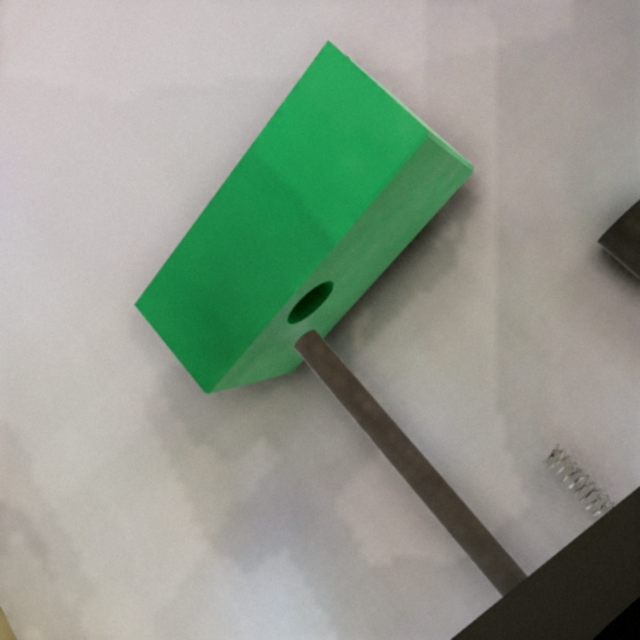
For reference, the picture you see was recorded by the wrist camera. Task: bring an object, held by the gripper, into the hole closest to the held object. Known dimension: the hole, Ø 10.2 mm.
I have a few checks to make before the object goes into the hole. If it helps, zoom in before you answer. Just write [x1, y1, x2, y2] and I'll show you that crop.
[210, 220, 500, 510]
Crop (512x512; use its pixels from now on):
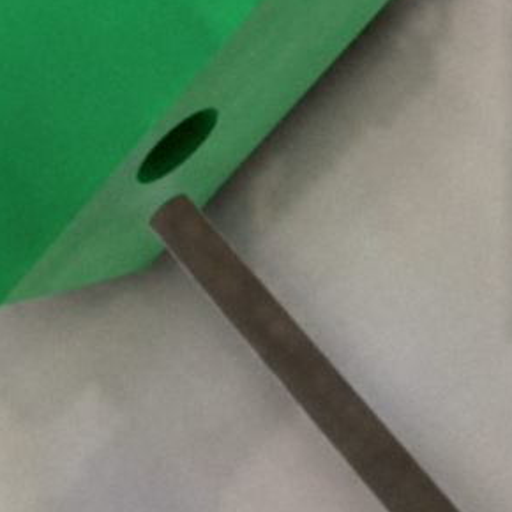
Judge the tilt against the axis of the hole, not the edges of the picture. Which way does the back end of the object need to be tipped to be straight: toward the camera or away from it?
The back end needs to be tipped away from the camera.
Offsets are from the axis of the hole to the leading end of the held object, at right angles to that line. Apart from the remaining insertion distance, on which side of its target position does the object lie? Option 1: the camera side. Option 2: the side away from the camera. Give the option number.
1
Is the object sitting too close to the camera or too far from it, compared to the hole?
Too close
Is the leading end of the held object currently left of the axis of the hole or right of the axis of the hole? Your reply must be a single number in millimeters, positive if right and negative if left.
-4.6
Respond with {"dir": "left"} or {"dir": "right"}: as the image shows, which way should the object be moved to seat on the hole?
{"dir": "right"}
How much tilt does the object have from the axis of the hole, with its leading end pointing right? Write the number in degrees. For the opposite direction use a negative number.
+1
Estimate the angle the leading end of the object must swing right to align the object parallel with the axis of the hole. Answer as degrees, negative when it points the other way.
-1
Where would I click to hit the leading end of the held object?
(168, 210)
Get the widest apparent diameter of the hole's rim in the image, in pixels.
107 px
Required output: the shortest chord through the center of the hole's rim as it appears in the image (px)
33 px
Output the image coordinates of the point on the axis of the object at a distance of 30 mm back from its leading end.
(400, 483)
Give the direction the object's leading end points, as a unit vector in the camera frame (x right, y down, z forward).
[-0.62, -0.71, 0.34]
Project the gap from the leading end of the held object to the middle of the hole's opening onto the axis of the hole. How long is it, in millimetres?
6.1 mm
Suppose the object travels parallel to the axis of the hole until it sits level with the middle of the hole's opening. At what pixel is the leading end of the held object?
(124, 162)
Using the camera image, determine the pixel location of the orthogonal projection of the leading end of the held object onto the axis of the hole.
(219, 191)
